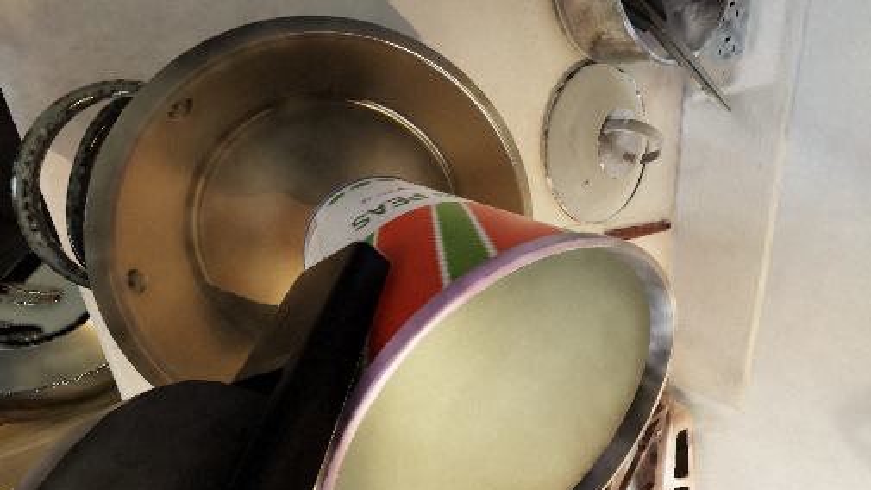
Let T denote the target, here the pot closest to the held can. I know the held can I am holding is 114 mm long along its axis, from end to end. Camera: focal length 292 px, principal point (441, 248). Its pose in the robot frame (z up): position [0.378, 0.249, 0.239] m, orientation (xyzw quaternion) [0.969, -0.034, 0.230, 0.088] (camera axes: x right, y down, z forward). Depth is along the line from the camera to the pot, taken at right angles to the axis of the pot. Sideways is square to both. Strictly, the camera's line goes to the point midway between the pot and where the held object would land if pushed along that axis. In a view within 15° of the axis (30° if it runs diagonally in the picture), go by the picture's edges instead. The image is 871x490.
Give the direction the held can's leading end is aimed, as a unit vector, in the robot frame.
[0.03, 0.14, -0.99]

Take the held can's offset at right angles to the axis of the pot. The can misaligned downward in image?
No

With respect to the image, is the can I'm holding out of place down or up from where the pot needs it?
up

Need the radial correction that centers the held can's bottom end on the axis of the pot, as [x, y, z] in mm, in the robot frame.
[0.3, -2.1, 0.0]

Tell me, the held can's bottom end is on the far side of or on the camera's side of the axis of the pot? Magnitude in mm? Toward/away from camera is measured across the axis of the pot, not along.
camera's side, 1.5 mm

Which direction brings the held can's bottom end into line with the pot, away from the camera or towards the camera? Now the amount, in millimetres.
away, 1.5 mm

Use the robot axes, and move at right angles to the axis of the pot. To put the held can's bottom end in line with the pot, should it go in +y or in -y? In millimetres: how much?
-y, 2.1 mm

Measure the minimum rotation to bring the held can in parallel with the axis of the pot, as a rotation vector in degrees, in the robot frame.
[-8, 2, 0]

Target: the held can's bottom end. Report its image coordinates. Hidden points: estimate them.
(383, 250)

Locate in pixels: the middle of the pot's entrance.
(380, 251)

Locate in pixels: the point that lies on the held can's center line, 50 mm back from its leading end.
(417, 291)

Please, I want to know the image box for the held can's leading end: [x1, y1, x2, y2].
[302, 175, 448, 316]

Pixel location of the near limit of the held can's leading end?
(315, 210)

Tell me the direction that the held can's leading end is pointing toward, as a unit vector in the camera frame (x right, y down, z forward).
[-0.42, -0.29, 0.86]

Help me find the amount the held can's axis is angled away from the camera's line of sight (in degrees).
23°

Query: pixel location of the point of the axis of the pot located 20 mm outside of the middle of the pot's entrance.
(391, 258)

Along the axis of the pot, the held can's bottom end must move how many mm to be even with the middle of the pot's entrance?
Unclear at this size: roughly 3 to 20 mm. A closer look would help.

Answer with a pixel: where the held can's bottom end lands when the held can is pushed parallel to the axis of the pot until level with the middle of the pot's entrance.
(379, 248)
